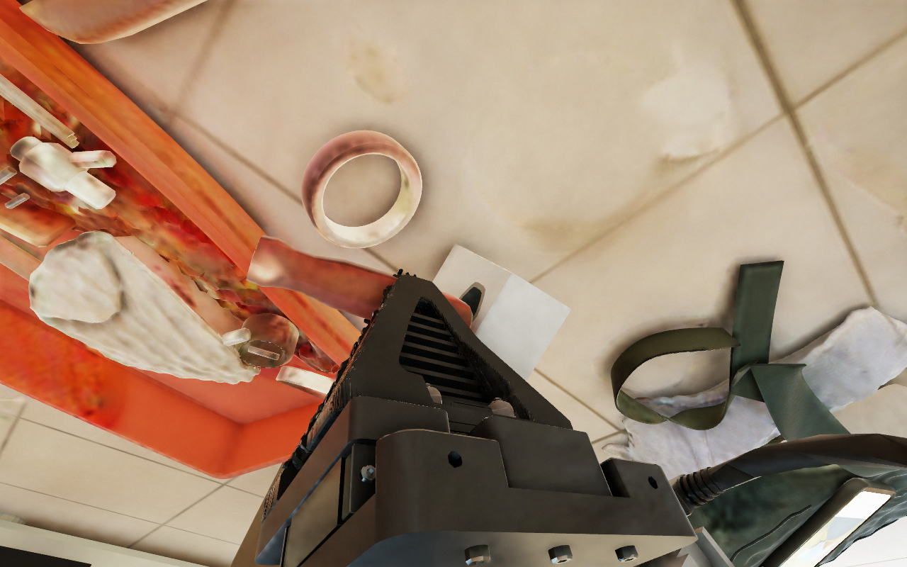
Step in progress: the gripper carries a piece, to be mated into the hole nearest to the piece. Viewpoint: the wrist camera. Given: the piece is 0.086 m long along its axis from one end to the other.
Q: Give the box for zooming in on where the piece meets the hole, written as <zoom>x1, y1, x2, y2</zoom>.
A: <zoom>250, 160, 550, 460</zoom>
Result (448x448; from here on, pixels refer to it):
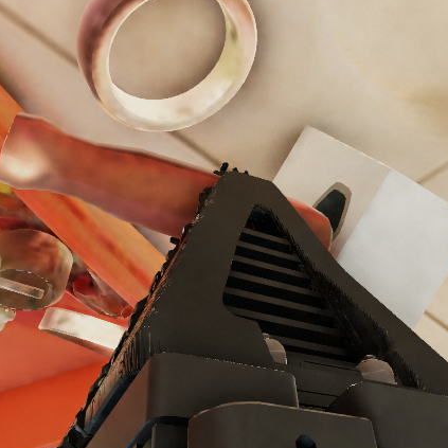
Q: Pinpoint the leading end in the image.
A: (324, 244)
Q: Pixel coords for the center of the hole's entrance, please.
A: (324, 219)
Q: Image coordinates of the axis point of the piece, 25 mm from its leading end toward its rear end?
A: (244, 219)
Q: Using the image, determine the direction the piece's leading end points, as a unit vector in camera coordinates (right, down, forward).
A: [0.87, 0.31, 0.39]
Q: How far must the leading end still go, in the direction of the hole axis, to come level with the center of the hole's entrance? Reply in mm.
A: 1.3 mm
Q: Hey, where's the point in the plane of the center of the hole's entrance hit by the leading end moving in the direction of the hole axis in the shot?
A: (328, 246)
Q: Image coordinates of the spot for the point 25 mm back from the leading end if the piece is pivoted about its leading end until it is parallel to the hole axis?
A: (250, 205)
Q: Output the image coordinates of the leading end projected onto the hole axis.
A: (320, 217)
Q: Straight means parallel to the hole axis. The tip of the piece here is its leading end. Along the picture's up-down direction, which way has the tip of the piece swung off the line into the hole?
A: Upward
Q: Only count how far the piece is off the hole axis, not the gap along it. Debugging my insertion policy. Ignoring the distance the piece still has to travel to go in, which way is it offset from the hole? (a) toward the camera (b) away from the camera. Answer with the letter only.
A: a
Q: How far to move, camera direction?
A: 10.8 mm away from the camera.
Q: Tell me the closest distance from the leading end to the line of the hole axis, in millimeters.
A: 12.5
